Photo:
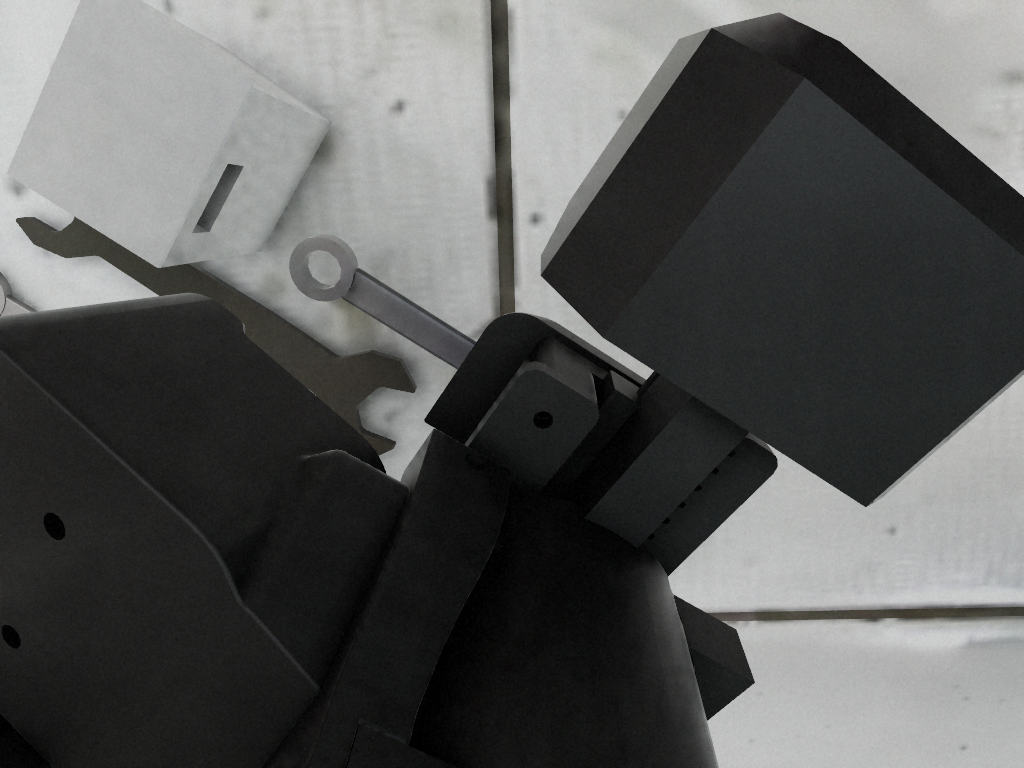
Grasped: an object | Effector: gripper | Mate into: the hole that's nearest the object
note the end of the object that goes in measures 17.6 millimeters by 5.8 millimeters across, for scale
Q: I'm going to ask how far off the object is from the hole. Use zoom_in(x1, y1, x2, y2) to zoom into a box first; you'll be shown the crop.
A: zoom_in(100, 50, 490, 440)
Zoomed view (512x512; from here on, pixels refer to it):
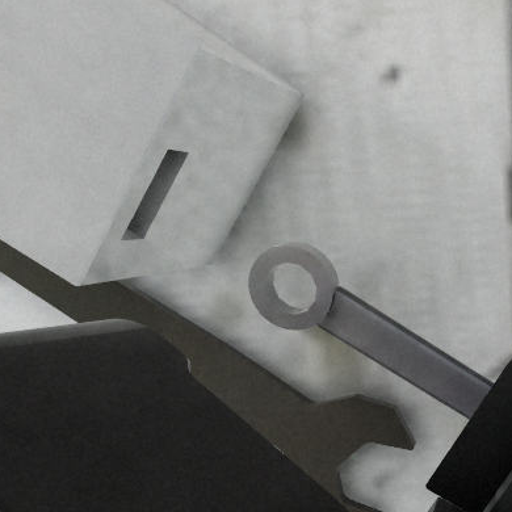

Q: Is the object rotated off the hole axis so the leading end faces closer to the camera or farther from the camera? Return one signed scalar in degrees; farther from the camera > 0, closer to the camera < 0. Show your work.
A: If it were straight, the object would be seen about 76° from end-on
It's seen about 79° from end-on
Its back end leans 79 - 76 = 3° farther from the camera, so its leading end points closer to the camera
=> -3

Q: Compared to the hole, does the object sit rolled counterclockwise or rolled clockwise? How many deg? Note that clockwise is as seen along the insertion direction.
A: counterclockwise, 5°

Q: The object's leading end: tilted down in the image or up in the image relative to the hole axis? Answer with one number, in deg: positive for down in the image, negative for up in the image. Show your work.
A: Leading end at (257, 262)
50 mm back along its center line: (461, 386)
If it were straight, that would be at (458, 393)
The difference has a component of 7.5 px up in the image
At about 4.53 px/mm, that's 7.5 / 4.53 = 1.7 mm
Its back end leans asin(1.7 / 50) = 2° that way, so its leading end points down in the image
=> 2

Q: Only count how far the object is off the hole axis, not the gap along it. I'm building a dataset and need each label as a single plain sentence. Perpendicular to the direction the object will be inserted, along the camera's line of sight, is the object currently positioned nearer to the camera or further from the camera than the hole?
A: It is positioned nearer to the camera.
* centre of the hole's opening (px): (155, 195)
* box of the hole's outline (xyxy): [120, 149, 189, 240]
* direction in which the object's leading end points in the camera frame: [-0.84, -0.51, -0.20]
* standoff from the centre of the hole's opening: 26.7 mm
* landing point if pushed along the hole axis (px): (142, 188)
